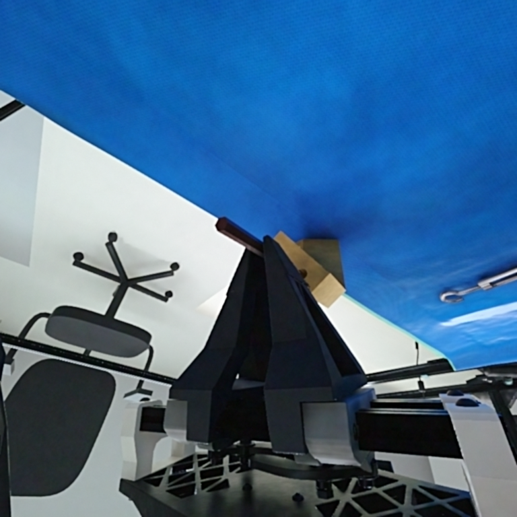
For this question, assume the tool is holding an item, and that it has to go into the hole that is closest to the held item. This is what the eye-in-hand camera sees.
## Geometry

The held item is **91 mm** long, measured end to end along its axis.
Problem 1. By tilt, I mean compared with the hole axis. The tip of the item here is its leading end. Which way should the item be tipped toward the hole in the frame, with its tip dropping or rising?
dropping
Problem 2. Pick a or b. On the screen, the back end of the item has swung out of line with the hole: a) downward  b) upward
a
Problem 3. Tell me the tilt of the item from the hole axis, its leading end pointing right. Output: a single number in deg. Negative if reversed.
2
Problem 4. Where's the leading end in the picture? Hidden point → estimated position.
x=300, y=273
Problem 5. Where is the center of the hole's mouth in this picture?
x=301, y=274
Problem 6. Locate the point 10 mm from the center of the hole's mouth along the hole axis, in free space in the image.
x=297, y=270
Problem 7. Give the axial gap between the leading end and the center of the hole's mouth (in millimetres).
3
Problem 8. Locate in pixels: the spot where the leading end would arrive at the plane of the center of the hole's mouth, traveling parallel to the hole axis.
x=301, y=274
